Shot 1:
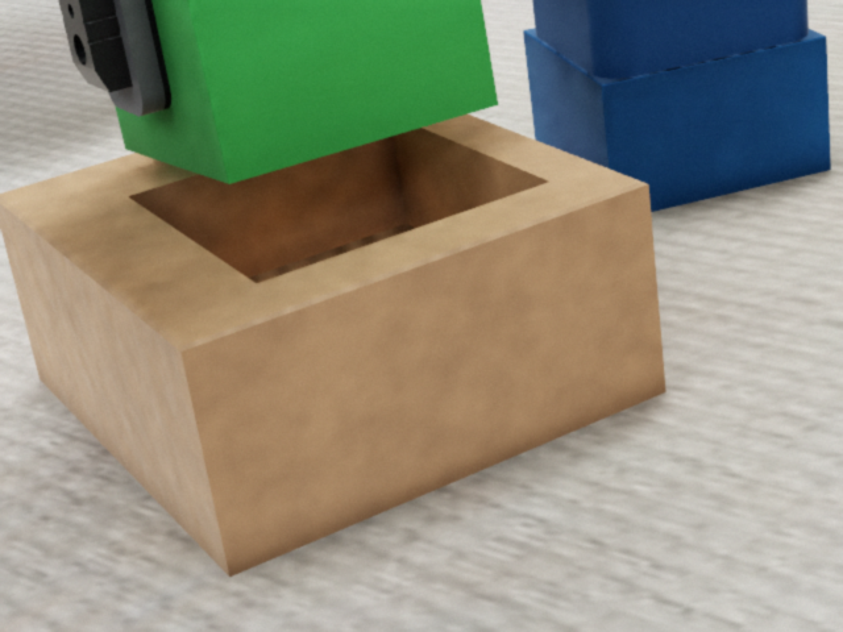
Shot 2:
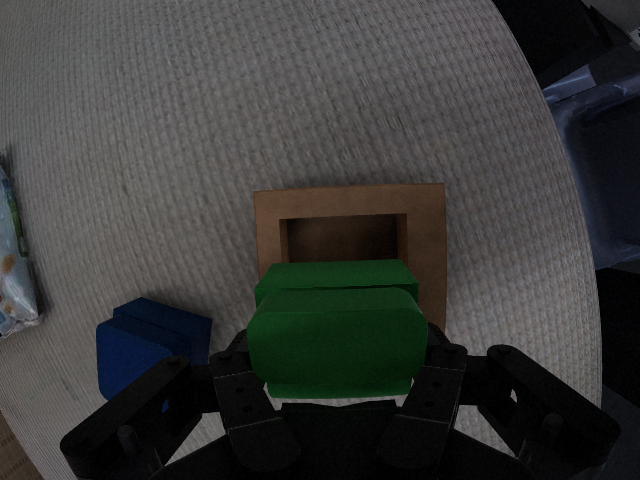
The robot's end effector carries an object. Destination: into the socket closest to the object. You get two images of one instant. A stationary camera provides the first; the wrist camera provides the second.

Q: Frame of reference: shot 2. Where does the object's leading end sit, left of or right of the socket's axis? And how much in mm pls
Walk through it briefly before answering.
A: Leading end at [338, 320], socket at [346, 279]
Gap along the axis ≈ 7.9 mm
Pushed straight in, it lands at [337, 315]
Its miss has a component of 7.9 px left
Scale that way ≈ 1.9 px/mm
Offset = 7.9 / 1.9 = 4.2 mm
Final answer: Left, 4.2 mm
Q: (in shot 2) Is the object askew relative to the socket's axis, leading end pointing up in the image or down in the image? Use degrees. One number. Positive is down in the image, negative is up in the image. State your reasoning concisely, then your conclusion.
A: Leading end at [338, 320]
50 mm back along its center line: [338, 376]
If it were straight, that would be at [340, 363]
The difference has a component of 14.2 px down in the image
At about 2.37 px/mm, that's 14.2 / 2.37 = 6.0 mm
Its back end leans asin(6.0 / 50) = 7° that way, so its leading end points up in the image
Final answer: -7
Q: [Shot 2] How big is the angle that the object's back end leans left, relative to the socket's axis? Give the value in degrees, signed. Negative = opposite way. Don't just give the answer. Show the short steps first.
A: Leading end at [338, 320]
50 mm back along its center line: [338, 376]
If it were straight, that would be at [340, 363]
The difference has a component of 1.6 px left
At about 2.73 px/mm, that's 1.6 / 2.73 = 0.6 mm
Its back end leans asin(0.6 / 50) = 1° that way, so its leading end points right
Final answer: 1
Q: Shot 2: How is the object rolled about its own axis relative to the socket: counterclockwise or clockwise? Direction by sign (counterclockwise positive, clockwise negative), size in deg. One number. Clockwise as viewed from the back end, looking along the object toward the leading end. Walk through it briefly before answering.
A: Across its leading end, its midline runs from [277, 321] to [398, 317]
Matched to the socket, that would run from [277, 322] to [398, 317]
So it's rolled about 1° clockwise
Final answer: -1
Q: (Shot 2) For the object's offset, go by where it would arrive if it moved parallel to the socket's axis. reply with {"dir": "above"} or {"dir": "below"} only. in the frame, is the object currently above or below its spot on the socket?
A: {"dir": "below"}
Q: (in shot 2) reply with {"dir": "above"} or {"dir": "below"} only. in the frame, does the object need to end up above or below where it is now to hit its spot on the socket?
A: {"dir": "above"}
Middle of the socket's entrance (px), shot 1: [331, 189]
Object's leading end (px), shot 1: [304, 127]
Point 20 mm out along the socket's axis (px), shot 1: [315, 98]
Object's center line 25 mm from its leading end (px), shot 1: [281, 14]
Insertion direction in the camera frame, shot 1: [0.13, 0.90, 0.42]
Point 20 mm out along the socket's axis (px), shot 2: [348, 288]
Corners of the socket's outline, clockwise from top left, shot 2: [279, 219], [406, 213], [408, 334], [287, 340]
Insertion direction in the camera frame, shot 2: [0.03, -0.07, 1.00]
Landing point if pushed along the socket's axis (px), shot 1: [310, 161]
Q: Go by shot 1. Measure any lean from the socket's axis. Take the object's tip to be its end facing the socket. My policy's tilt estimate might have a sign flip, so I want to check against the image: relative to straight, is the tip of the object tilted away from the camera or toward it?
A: The tip is tilted toward the camera.
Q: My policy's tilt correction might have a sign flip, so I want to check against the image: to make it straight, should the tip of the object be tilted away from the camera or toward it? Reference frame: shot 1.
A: The tip should be tilted away from the camera.
